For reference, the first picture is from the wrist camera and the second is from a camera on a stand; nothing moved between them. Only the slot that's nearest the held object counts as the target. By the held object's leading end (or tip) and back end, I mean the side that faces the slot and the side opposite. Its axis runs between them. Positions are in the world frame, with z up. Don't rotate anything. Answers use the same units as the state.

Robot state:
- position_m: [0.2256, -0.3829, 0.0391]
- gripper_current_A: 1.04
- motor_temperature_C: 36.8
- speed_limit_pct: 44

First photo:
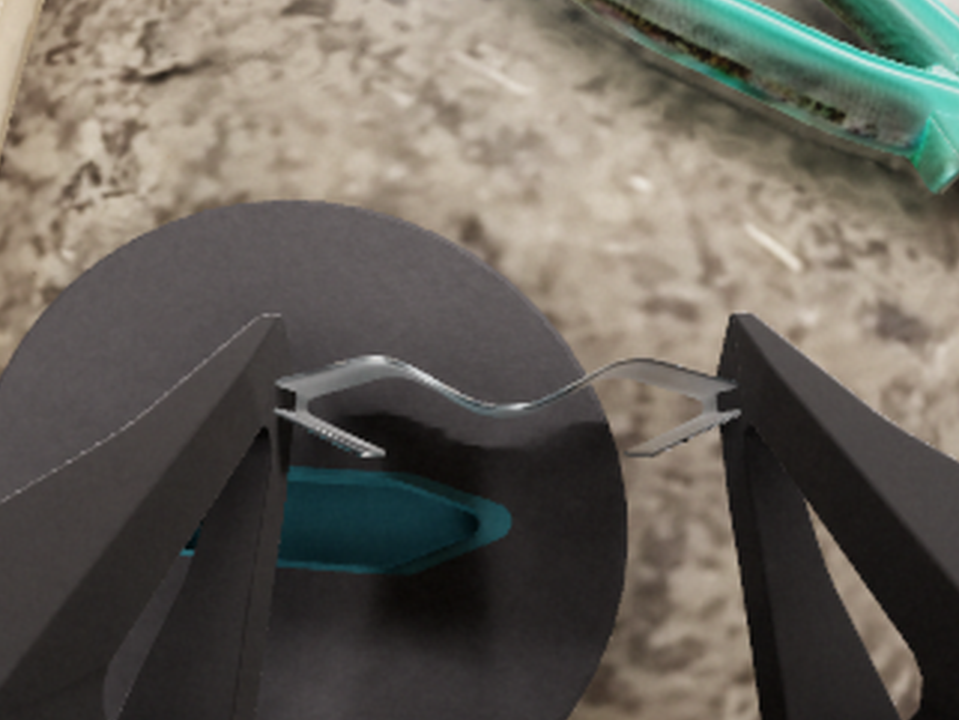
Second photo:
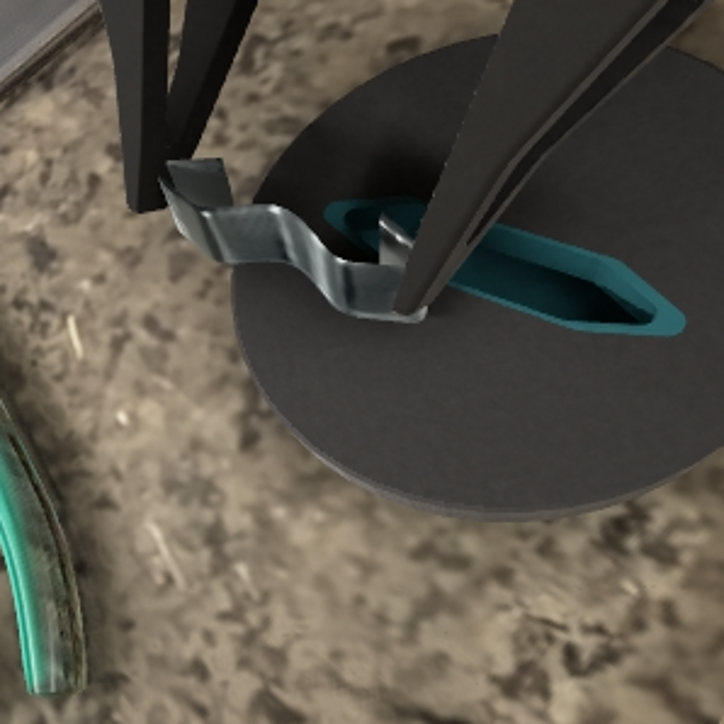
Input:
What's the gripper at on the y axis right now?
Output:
-0.3829 m

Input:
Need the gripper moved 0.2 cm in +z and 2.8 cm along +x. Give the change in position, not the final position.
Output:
[0.0280, 0.0000, 0.0020]
